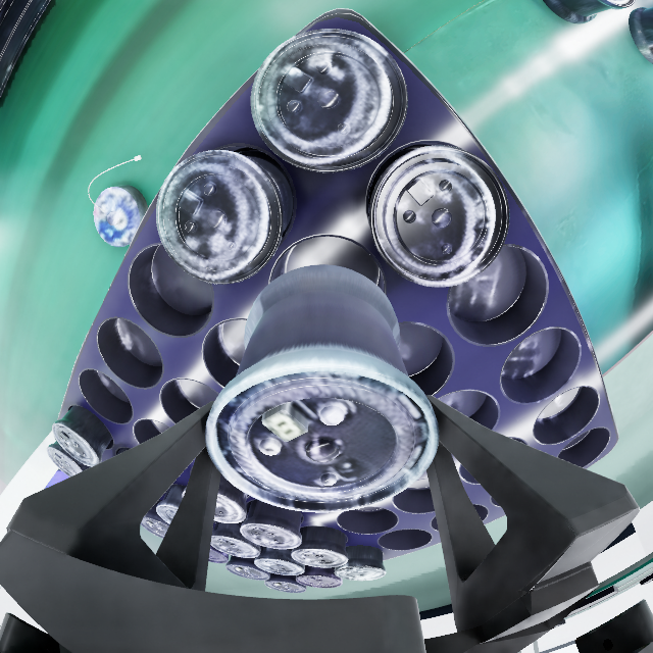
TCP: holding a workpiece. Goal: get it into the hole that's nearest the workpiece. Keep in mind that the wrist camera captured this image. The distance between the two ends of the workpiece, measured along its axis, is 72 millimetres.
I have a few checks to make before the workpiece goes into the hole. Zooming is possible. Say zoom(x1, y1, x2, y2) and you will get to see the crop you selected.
zoom(200, 180, 540, 520)
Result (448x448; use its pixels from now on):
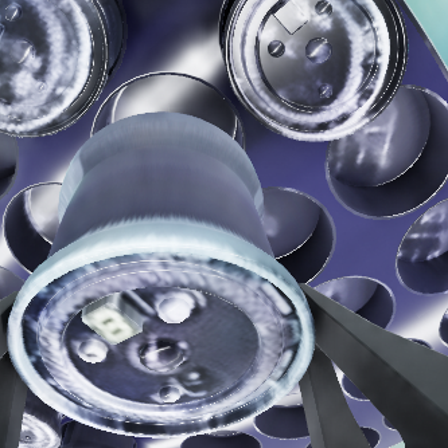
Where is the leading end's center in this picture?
x=161, y=203
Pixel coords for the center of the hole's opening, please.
x=167, y=148
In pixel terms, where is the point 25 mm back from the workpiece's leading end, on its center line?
x=161, y=245
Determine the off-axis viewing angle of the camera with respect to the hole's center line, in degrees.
24.1
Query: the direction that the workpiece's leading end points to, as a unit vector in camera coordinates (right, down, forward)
[-0.01, -0.50, 0.86]
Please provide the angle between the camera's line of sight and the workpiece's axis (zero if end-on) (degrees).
31.5
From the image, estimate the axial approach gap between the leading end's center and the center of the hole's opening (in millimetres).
59
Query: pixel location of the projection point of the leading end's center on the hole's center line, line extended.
x=154, y=213
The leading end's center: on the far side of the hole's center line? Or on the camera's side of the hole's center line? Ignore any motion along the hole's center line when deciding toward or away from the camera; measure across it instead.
camera's side
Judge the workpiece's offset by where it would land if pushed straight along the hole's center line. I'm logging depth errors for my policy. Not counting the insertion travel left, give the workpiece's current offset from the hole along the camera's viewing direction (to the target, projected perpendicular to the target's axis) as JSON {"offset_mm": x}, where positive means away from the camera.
{"offset_mm": -5}
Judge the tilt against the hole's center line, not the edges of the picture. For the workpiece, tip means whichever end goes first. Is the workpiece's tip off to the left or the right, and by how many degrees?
The left, 5.4°
